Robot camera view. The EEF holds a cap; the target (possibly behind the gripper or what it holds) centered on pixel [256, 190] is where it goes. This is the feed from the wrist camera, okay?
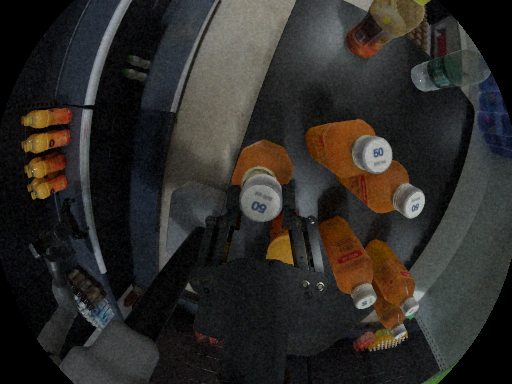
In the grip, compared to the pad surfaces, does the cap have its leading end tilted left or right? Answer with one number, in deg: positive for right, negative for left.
0

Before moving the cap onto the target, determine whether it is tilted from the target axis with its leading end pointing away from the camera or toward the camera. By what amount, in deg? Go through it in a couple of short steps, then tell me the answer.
If it were straight, the cap would be seen about 19° from end-on
It's seen about 21° from end-on
Its rear end leans 21 - 19 = 2° away from the camera, so its leading end points toward the camera
Final answer: toward, 2 deg

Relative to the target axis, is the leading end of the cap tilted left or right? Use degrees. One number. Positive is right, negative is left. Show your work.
Leading end at (262, 193)
20 mm back along its center line: (260, 203)
If it were straight, that would be at (260, 202)
The difference has a component of 0.7 px right
At about 1.42 px/mm, that's 0.7 / 1.42 = 0.5 mm
Its rear end leans asin(0.5 / 20) = 1° that way, so its leading end points left
Final answer: -1

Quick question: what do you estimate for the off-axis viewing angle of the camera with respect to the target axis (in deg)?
19 deg

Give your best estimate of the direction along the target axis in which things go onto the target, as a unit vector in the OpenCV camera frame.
[0.11, -0.32, 0.94]

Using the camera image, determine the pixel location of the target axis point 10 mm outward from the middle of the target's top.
(255, 194)

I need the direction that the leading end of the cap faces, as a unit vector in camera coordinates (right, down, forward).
[0.09, -0.34, 0.93]

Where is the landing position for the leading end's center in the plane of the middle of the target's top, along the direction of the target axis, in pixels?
(262, 192)
